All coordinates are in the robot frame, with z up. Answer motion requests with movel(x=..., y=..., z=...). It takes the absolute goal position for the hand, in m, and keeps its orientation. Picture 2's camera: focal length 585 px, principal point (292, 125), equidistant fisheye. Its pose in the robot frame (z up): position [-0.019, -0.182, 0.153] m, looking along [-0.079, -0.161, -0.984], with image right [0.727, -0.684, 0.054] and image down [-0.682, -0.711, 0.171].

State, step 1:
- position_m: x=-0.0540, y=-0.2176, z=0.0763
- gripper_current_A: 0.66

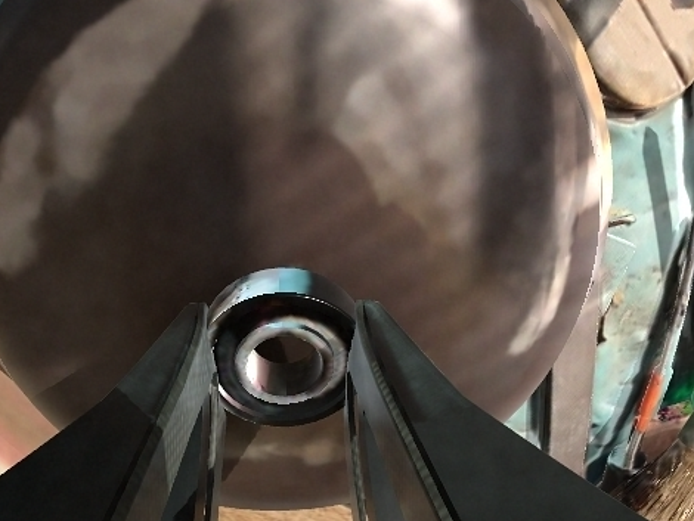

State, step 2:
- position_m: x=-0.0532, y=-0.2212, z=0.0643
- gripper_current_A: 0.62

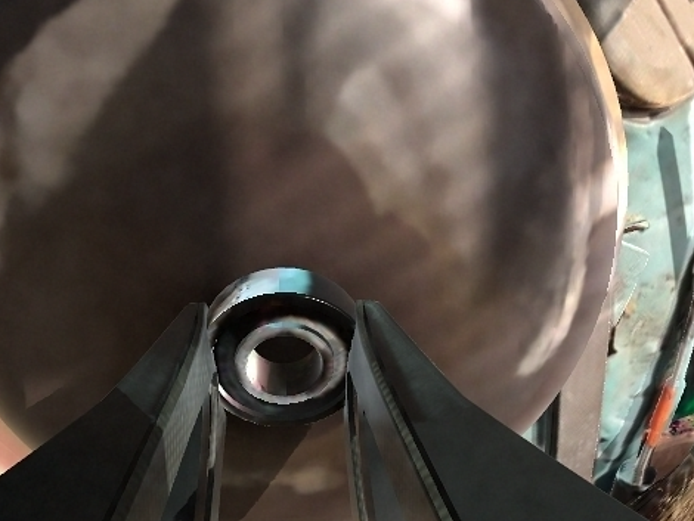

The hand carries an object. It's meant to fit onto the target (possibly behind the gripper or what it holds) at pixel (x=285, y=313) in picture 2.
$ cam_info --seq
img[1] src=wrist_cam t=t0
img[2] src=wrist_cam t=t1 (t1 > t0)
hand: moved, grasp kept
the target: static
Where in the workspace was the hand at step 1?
x=-0.0540, y=-0.2176, z=0.0763

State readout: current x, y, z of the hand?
x=-0.0532, y=-0.2212, z=0.0643

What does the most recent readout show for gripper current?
0.62 A
